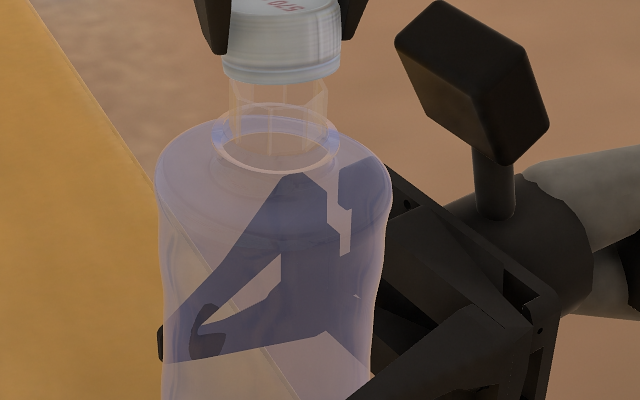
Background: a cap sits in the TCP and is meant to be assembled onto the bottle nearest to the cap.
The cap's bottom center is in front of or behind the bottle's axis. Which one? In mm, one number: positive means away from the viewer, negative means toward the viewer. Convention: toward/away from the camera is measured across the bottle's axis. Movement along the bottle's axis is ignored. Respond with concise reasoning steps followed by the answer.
Bottom at [281, 68], bottle at [278, 84]
Gap along the axis ≈ 6.2 mm
Pushed straight on, it lands at [281, 87]
Its miss has a component of 3.0 px toward the viewer
Scale that way ≈ 1.84 px/mm
Offset = 3.0 / 1.84 = 1.6 mm
Answer: -1.6
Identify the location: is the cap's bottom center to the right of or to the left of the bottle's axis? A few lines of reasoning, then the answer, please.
Bottom at [281, 68], bottle at [278, 84]
Gap along the axis ≈ 6.2 mm
Pushed straight on, it lands at [281, 87]
Its miss has a component of 2.8 px to the right
Scale that way ≈ 3.61 px/mm
Offset = 2.8 / 3.61 = 0.8 mm
Answer: Right
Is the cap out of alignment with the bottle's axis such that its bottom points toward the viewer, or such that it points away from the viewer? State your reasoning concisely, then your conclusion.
Bottom at [281, 68]
10 mm back along its center line: [279, 32]
If it were straight, that would be at [283, 35]
The difference has a component of 4.0 px away from the viewer
At about 1.76 px/mm, that's 4.0 / 1.76 = 2.3 mm
Its tail end leans asin(2.3 / 10) = 13° that way, so its bottom points toward the viewer
Answer: Toward
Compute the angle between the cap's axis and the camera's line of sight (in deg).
74 degrees
